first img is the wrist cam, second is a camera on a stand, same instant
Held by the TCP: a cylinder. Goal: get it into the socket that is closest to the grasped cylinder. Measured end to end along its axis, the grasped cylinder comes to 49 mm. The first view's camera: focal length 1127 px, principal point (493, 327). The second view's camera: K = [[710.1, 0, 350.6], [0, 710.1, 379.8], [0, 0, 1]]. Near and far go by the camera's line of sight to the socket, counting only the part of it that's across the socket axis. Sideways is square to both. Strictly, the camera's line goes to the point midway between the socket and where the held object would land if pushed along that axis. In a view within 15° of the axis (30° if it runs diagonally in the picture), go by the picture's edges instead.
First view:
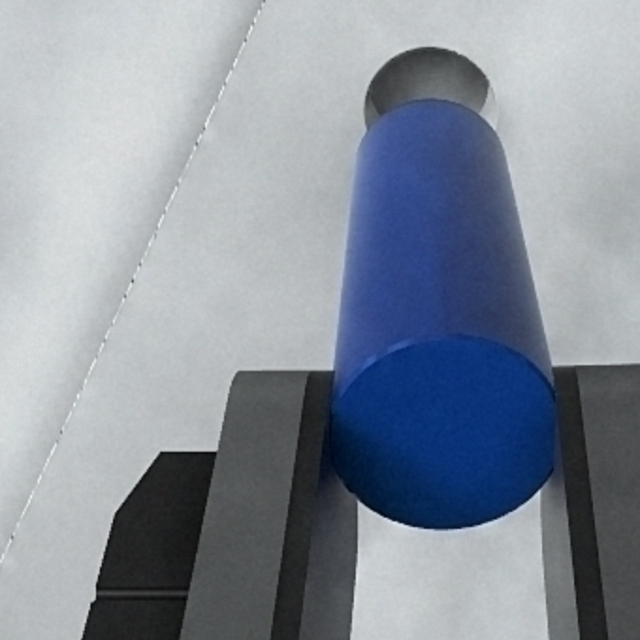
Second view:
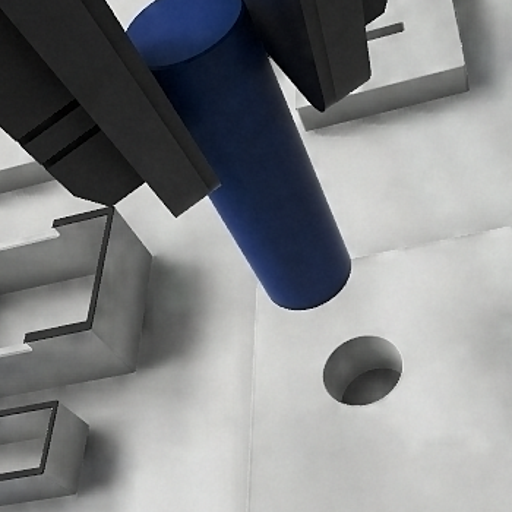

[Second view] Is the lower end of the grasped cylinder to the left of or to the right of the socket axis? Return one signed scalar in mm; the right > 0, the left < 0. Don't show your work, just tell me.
-1

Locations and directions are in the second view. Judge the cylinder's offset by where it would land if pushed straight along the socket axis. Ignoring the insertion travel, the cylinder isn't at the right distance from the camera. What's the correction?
Bring it closer to the camera.

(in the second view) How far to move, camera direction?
3 mm toward the camera.
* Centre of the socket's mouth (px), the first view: (430, 112)
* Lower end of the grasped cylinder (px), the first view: (431, 171)
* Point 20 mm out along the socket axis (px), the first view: (434, 167)
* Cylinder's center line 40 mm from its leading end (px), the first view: (442, 369)
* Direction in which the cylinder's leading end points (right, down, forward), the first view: [-0.07, -0.49, 0.87]
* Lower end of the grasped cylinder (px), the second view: (308, 274)
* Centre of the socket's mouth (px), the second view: (362, 369)
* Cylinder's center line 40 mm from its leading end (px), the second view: (213, 85)
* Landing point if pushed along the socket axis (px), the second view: (352, 361)
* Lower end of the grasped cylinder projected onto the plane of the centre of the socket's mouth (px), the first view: (425, 88)
